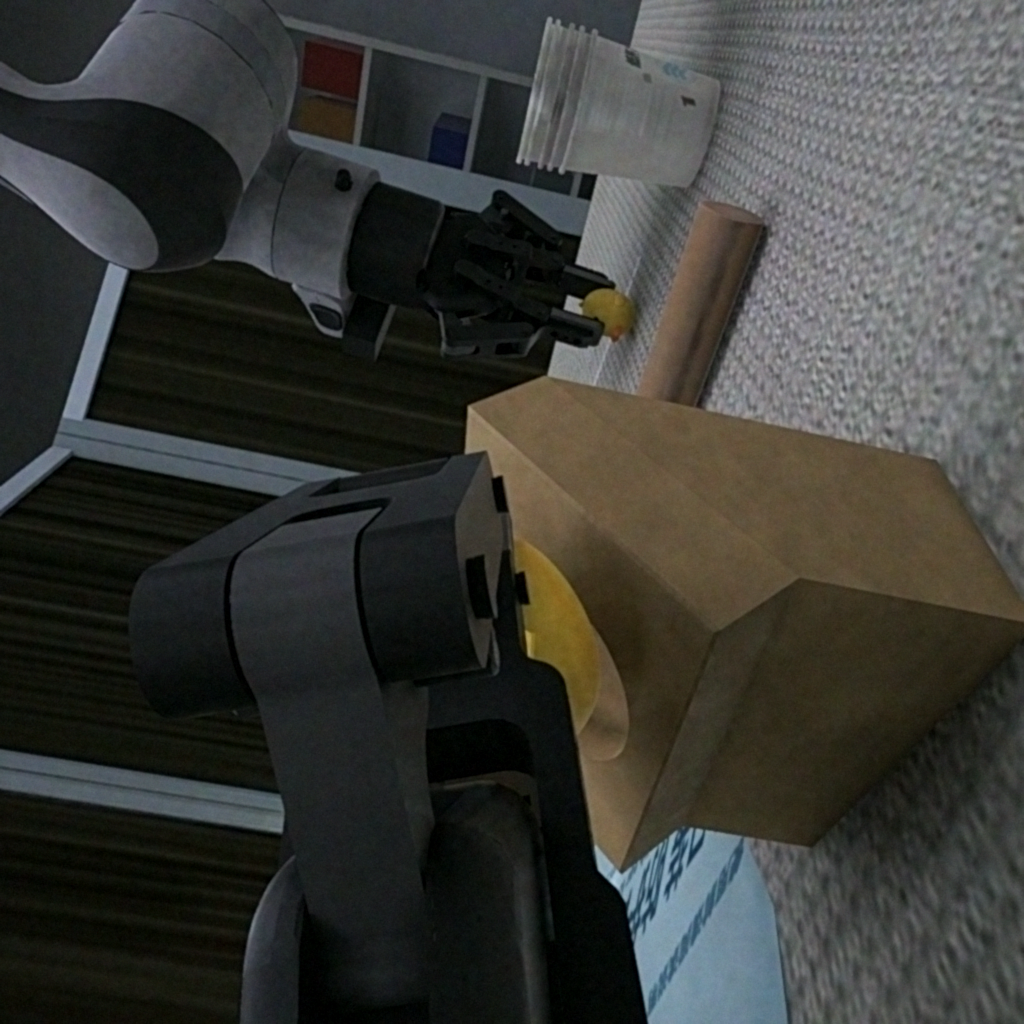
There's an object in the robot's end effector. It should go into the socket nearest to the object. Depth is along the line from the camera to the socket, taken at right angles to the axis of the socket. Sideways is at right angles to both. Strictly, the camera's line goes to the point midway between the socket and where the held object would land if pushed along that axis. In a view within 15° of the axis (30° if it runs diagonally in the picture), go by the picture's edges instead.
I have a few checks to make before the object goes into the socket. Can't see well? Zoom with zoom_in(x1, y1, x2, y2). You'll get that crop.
zoom_in(310, 230, 850, 770)
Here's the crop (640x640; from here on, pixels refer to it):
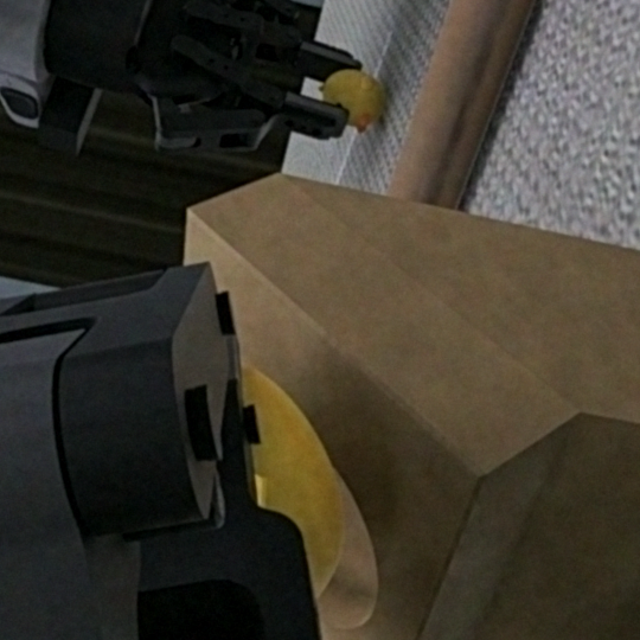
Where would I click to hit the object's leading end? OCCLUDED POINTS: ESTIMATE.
[276, 459]
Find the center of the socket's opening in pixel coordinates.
[288, 515]
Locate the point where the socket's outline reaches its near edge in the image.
[345, 485]
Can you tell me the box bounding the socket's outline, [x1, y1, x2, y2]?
[212, 400, 377, 628]
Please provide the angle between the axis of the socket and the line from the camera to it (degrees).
63°
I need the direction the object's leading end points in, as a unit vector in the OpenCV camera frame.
[0.79, -0.38, 0.48]
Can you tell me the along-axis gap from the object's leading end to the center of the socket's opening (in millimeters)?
8.3 mm
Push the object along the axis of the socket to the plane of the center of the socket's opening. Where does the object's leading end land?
[313, 438]
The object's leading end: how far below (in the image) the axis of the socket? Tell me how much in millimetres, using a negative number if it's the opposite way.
-9.7
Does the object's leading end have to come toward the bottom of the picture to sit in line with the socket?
yes
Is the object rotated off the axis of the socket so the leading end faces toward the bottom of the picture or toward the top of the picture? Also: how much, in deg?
0°
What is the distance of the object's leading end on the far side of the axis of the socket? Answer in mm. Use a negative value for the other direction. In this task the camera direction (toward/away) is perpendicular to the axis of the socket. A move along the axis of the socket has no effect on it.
-22.7
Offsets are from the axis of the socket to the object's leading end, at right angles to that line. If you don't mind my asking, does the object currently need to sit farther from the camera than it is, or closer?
farther
